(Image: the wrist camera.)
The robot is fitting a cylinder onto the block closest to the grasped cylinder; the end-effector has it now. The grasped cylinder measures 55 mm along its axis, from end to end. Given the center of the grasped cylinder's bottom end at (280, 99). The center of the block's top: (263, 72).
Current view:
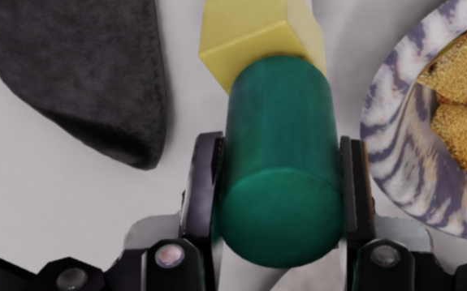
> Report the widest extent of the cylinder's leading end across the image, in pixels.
103 px
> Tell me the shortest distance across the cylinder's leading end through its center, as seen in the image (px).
88 px
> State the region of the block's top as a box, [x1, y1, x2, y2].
[196, 20, 328, 118]
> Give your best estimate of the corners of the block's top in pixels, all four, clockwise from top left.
(196, 54), (287, 20), (328, 89), (243, 118)
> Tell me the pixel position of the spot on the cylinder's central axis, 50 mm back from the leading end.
(279, 203)
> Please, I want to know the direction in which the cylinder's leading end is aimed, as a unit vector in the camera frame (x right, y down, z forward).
[0.00, -0.49, 0.87]
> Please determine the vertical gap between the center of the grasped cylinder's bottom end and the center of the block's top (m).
0.0072 m
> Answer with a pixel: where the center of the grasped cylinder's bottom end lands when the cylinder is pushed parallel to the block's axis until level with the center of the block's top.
(280, 83)
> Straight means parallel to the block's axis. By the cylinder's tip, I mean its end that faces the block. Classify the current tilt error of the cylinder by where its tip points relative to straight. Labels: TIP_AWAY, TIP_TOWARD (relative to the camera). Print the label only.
TIP_AWAY
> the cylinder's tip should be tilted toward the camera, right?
yes
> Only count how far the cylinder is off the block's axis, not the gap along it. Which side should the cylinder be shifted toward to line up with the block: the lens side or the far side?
the lens side
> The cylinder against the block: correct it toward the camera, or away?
toward the camera
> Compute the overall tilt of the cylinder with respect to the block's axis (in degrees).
14°
